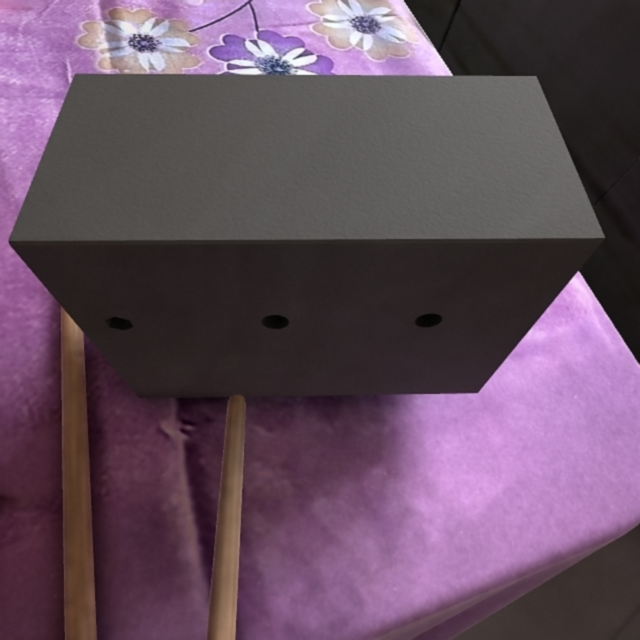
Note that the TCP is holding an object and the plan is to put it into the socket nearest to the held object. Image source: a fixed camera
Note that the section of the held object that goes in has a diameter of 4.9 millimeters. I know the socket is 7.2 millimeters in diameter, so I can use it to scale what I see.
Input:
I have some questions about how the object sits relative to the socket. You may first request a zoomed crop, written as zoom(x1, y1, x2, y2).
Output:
zoom(120, 240, 360, 480)
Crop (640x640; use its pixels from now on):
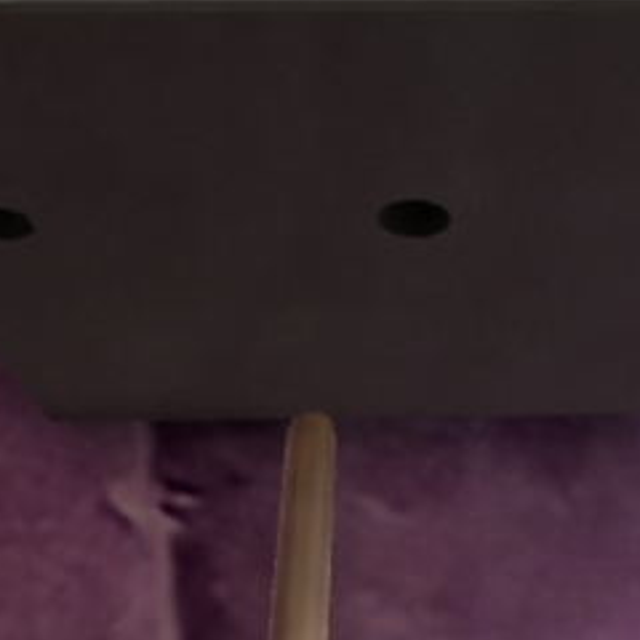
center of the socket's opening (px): (414, 219)
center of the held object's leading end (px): (313, 415)
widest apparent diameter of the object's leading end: 46 px
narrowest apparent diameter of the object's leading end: 16 px
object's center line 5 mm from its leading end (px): (309, 470)
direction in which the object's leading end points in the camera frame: [-0.02, -0.86, 0.50]
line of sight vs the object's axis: 69.0°
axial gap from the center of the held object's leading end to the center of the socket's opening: 21 mm
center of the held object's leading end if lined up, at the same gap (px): (408, 424)
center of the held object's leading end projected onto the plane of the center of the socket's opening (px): (327, 207)
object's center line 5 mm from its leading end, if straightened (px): (309, 470)
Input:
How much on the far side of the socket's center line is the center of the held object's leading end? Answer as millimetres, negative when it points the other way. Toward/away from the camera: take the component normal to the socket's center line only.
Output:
-1
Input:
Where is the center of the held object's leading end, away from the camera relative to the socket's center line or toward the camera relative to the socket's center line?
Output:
toward
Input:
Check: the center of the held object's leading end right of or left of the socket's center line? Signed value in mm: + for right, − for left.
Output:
-8
